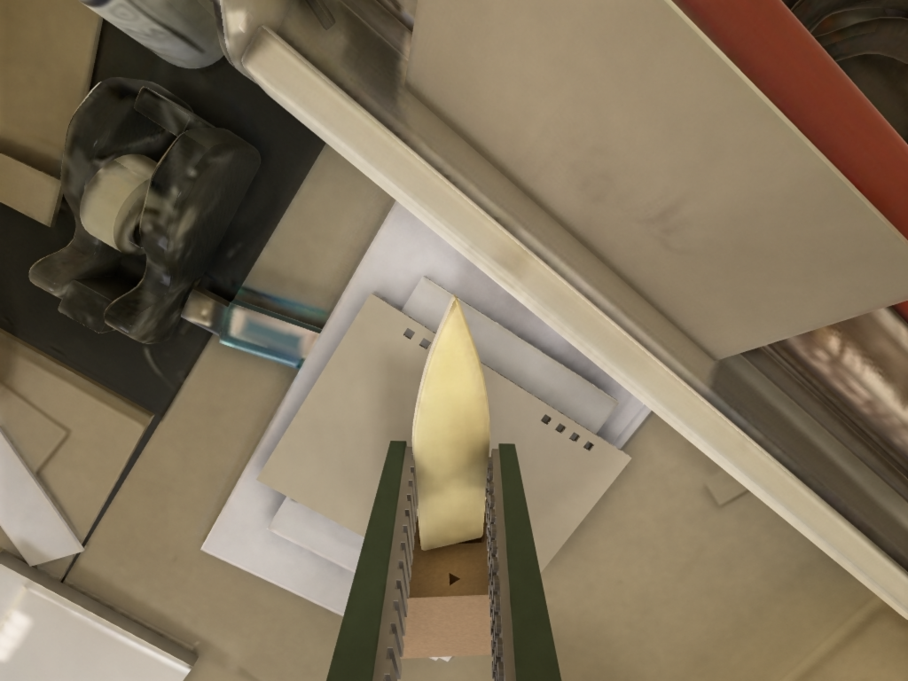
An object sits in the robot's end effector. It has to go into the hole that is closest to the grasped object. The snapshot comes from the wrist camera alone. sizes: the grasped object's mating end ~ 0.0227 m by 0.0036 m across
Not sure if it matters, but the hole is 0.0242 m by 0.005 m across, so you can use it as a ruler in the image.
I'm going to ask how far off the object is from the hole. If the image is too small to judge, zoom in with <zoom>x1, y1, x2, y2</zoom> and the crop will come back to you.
<zoom>340, 340, 570, 570</zoom>
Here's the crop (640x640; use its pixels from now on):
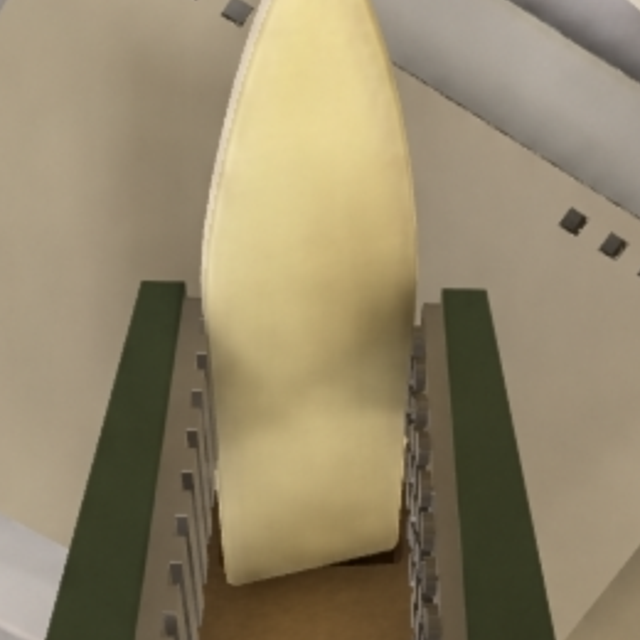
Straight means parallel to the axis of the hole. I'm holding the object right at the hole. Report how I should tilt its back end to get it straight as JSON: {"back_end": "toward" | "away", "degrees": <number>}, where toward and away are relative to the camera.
{"back_end": "away", "degrees": 4}
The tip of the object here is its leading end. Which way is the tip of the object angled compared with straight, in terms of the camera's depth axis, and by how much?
Away from the camera, 4°
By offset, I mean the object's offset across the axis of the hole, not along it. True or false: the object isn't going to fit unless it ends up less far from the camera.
False
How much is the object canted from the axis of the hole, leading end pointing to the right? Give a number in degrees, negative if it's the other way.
-1
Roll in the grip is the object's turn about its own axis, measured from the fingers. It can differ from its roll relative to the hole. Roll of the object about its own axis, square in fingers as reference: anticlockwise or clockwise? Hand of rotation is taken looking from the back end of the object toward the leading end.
anticlockwise
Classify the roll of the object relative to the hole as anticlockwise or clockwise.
anticlockwise
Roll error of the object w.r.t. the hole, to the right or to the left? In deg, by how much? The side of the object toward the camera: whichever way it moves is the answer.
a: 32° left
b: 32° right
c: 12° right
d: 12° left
c
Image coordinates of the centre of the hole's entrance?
x=311, y=549
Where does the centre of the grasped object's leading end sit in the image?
x=311, y=558
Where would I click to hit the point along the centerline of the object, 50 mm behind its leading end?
x=311, y=292
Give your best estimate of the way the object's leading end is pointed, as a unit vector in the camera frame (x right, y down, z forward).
[0.00, 0.83, 0.56]
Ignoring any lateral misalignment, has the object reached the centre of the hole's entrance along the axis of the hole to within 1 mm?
yes
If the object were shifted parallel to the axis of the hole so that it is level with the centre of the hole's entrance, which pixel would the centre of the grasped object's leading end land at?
x=311, y=560
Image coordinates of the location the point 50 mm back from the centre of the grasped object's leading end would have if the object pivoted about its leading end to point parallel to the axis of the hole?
x=303, y=271
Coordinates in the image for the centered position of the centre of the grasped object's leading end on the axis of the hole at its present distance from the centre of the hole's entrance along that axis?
x=311, y=547
